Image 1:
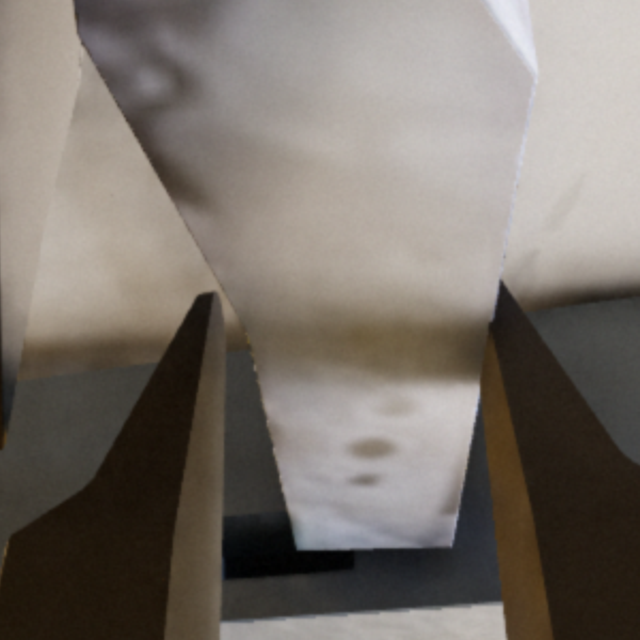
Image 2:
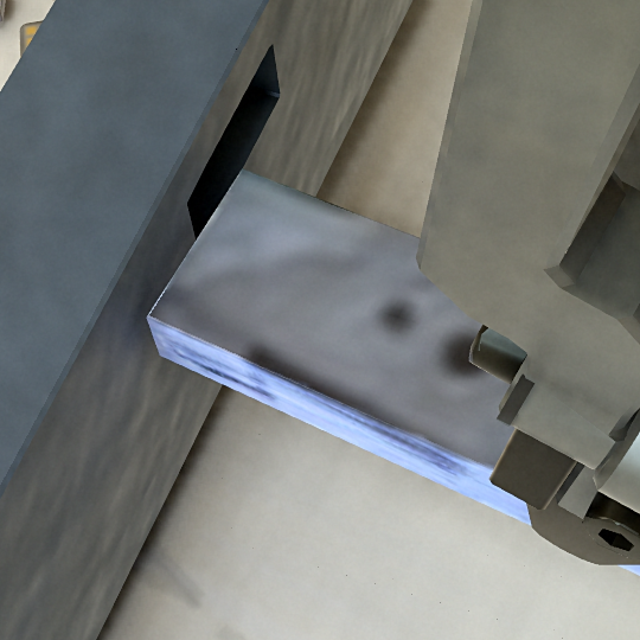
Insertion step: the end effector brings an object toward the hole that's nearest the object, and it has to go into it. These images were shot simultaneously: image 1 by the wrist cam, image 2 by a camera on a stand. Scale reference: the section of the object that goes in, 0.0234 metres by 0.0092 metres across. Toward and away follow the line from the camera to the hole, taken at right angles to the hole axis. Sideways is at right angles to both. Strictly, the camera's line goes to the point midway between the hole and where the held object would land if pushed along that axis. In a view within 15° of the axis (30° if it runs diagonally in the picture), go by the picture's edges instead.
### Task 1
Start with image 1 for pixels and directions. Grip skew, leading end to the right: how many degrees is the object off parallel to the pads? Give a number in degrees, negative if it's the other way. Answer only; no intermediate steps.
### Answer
1.1

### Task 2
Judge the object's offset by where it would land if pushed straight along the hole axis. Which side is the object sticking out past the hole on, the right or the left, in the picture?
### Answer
right

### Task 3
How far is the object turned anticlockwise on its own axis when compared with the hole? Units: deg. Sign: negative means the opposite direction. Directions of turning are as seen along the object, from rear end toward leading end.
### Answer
-1.8

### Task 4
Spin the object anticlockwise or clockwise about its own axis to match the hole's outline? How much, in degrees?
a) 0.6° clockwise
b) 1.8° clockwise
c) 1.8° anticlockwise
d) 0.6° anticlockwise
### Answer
c

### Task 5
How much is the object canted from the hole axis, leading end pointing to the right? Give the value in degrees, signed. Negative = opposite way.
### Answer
-3.8

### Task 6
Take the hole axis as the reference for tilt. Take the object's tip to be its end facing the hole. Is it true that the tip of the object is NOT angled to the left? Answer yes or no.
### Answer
no

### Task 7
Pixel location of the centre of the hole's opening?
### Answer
(272, 543)

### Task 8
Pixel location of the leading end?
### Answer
(371, 522)

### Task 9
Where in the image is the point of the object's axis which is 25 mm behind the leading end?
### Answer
(363, 449)

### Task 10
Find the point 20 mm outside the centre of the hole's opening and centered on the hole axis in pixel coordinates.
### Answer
(238, 485)

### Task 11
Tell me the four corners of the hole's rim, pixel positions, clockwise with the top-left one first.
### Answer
(197, 519), (351, 504), (354, 569), (194, 582)

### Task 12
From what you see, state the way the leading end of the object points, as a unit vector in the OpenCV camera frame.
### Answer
[0.15, 0.44, 0.89]

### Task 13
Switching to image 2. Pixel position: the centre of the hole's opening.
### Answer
(235, 146)

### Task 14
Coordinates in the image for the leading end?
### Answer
(199, 259)

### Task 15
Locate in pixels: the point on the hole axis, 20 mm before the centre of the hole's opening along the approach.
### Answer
(390, 192)

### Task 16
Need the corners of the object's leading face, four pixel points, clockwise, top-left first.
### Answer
(241, 164), (252, 210), (156, 355), (140, 314)

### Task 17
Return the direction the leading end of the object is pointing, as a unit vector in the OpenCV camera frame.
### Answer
[-0.84, -0.39, 0.38]

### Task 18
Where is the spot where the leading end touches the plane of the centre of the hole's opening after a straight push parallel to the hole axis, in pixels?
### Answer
(182, 254)

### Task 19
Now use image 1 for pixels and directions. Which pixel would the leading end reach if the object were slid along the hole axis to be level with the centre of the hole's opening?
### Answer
(373, 528)

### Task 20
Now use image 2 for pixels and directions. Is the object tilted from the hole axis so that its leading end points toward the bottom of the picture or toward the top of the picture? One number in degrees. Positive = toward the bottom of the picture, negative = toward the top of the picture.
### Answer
-2.9

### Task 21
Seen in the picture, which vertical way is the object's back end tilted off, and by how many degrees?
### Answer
Down, 2.9°
